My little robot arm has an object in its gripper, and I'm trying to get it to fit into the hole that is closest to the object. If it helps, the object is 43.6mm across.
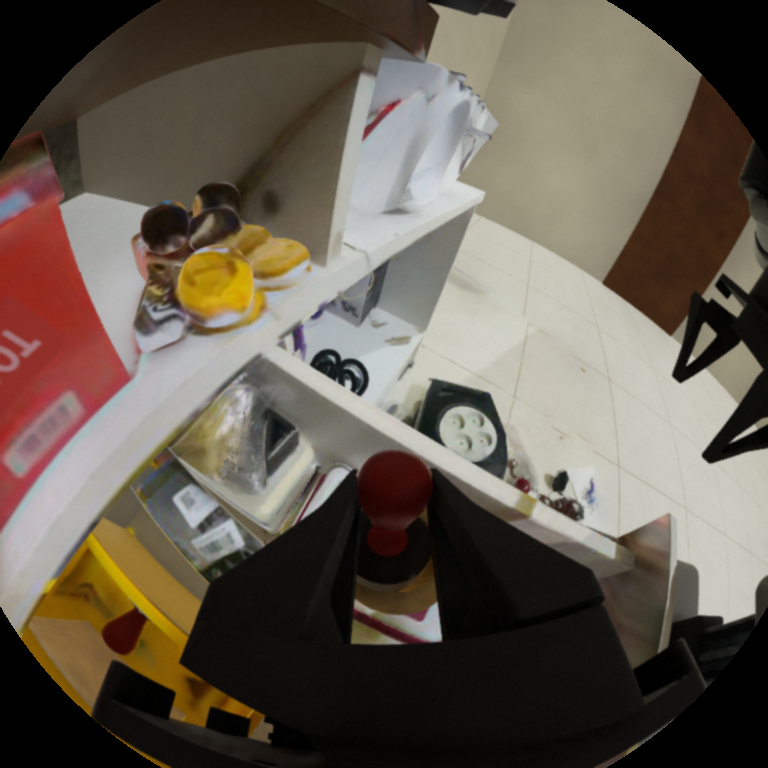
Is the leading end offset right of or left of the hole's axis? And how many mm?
left, 10 mm
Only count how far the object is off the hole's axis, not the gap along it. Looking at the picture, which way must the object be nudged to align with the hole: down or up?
Up
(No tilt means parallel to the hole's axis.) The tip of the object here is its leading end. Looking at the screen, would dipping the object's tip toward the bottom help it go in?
No
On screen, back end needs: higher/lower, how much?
Lower, 14.4°
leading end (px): (385, 552)
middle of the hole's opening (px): (400, 550)
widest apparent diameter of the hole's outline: 84 px
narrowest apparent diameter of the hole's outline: 80 px
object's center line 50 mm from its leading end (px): (392, 500)
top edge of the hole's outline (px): (399, 510)
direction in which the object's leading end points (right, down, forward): [-0.05, 0.82, 0.58]
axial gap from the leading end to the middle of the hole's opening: 9 mm
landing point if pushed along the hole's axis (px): (382, 554)
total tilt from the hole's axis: 17.2 deg
